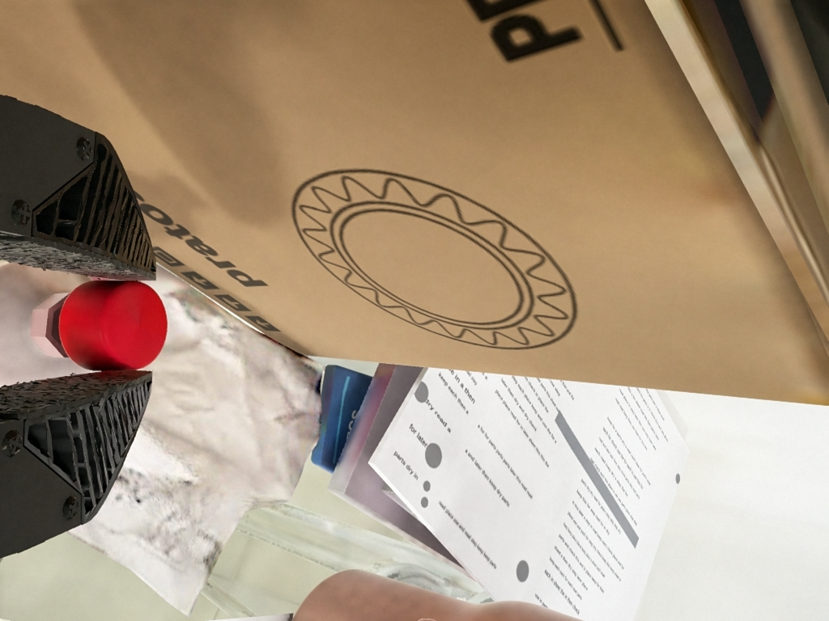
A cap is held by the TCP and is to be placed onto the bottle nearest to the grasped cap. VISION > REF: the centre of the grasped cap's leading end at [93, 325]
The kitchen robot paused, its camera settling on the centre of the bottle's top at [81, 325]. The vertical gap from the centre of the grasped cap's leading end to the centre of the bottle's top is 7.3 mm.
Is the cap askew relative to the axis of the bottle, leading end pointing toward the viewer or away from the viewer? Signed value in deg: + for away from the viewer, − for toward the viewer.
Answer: -22
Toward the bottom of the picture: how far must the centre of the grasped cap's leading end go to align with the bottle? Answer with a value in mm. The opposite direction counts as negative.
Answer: 0
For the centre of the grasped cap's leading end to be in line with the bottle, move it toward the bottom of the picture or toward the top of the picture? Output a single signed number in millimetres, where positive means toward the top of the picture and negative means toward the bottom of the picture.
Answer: 0
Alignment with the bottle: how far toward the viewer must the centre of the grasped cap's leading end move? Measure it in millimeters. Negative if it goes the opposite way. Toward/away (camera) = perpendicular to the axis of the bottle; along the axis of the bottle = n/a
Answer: 0
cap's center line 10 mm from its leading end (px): [122, 325]
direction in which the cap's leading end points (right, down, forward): [-0.93, 0.01, 0.37]
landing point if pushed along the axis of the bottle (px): [82, 325]
